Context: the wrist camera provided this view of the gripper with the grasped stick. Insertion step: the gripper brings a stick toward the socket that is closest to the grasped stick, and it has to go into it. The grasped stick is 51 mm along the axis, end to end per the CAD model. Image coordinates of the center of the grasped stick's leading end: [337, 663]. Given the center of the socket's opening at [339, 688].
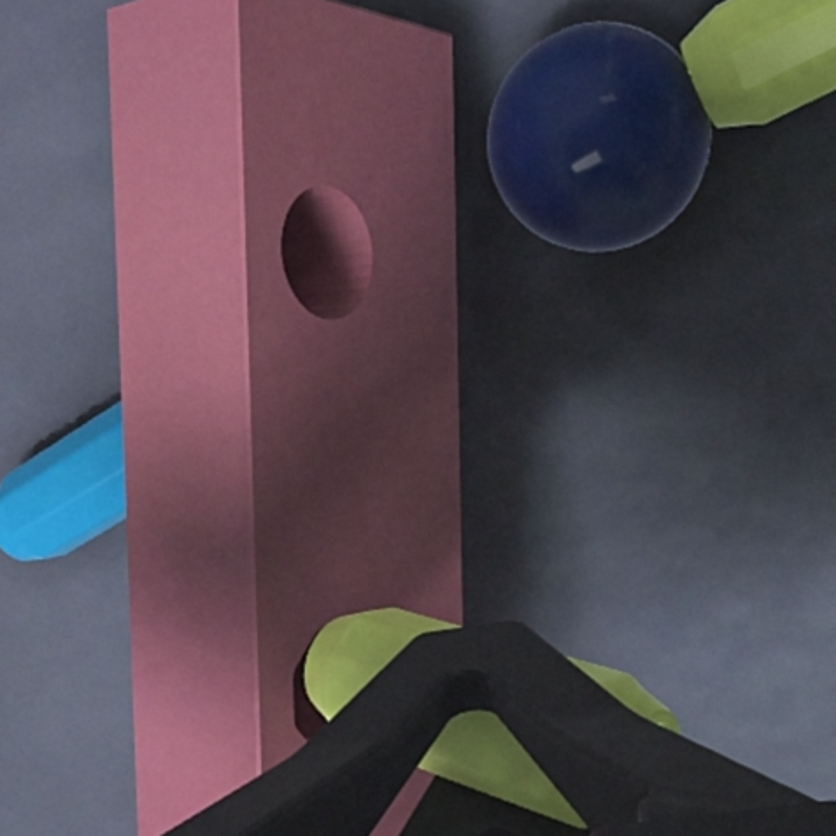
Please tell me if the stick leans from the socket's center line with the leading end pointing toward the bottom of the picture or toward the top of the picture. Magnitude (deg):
up, 8°
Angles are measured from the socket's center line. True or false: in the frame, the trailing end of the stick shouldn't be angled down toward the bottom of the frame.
True
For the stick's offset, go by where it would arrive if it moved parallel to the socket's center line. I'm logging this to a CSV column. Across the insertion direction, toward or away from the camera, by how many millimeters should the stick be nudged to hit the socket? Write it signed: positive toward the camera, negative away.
-7.0
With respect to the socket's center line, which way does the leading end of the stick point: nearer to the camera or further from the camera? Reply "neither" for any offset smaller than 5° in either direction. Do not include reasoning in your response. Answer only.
neither
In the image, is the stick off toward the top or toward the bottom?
Top
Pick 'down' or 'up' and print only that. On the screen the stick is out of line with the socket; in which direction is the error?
up
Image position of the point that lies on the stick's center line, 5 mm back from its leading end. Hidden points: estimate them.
[363, 671]
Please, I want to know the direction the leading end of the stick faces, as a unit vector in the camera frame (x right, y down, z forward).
[-0.75, -0.18, 0.64]
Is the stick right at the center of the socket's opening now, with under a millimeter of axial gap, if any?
no
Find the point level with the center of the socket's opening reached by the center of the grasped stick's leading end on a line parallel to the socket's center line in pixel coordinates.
[310, 659]
